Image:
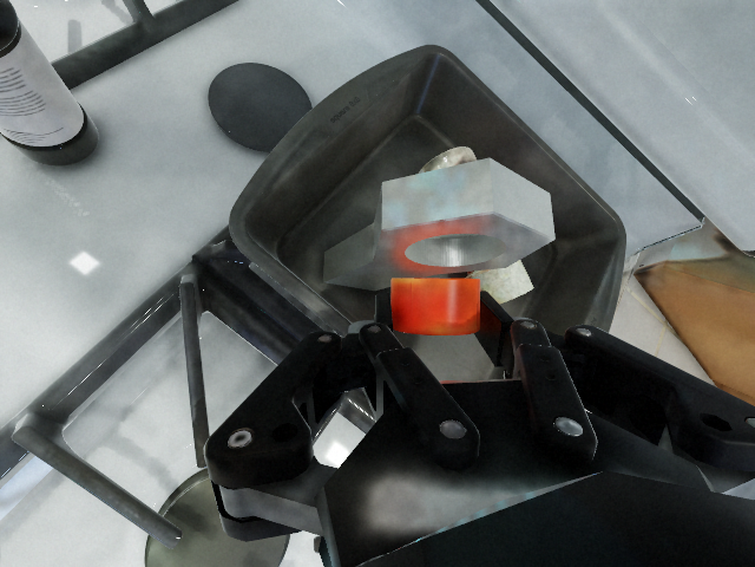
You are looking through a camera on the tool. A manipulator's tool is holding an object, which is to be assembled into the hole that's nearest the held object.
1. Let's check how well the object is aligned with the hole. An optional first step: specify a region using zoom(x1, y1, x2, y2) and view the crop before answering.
zoom(280, 140, 540, 400)
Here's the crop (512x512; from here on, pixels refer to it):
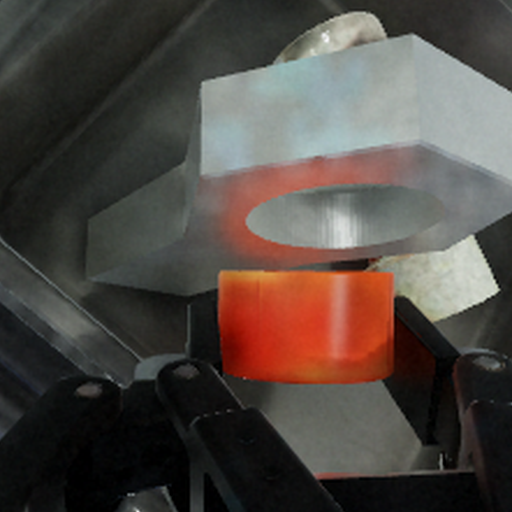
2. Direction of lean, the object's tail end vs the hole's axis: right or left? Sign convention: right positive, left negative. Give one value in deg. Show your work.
Leading end at [304, 271]
20 mm back along its center line: [303, 351]
If it were straight, that would be at [306, 351]
The difference has a component of 3.5 px left
At about 4.11 px/mm, that's 3.5 / 4.11 = 0.9 mm
Its tail end leans asin(0.9 / 20) = 3° that way, so its leading end points right
Answer: -3
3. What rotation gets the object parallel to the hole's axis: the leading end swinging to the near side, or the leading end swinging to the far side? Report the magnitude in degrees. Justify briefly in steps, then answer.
If it were straight, the object would be seen about 76° from end-on
It's seen about 90° from end-on
Its tail end leans 90 - 76 = 14° to the far side, so its leading end points to the near side
Answer: Far side, 14°
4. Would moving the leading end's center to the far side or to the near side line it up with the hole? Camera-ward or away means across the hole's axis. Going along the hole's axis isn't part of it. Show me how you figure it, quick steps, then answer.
Leading end at [304, 271], hole at [342, 220]
Gap along the axis ≈ 7.9 mm
Pushed straight in, it lands at [304, 241]
Its miss has a component of 19.0 px to the far side
Scale that way ≈ 1.28 px/mm
Offset = 19.0 / 1.28 = 14.8 mm
Answer: Near side
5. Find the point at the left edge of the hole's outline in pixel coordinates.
[246, 225]
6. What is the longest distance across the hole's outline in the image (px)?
199 px
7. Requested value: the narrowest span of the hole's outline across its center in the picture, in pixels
63 px
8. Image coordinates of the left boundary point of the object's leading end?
[220, 270]
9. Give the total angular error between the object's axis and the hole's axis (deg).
15°
